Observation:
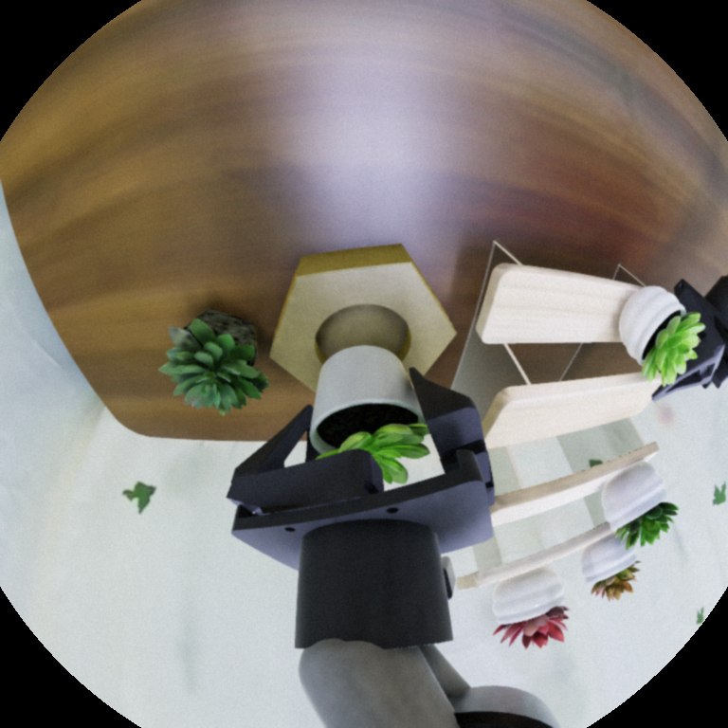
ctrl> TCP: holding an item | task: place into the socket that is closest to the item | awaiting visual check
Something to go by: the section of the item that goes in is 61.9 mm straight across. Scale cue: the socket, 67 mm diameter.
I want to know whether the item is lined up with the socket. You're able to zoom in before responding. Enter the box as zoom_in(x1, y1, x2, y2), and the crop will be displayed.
zoom_in(220, 230, 440, 450)
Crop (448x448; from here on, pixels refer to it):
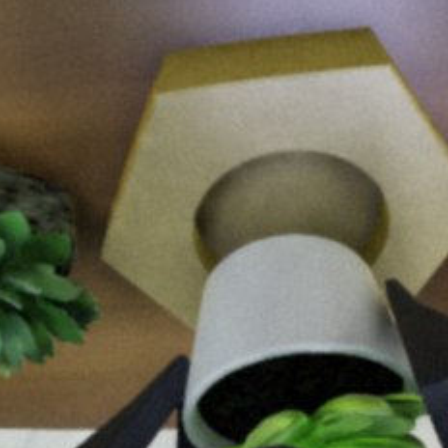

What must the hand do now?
Move the item 4 mm to the right and 19 mm toward the viewer. Then slide it straight in.
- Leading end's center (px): (289, 297)
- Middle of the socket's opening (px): (292, 234)
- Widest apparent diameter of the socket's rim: 198 px
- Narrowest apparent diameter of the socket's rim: 151 px
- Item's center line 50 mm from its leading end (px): (303, 419)
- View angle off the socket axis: 41°
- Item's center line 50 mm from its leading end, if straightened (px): (303, 420)
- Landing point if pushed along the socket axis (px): (286, 275)
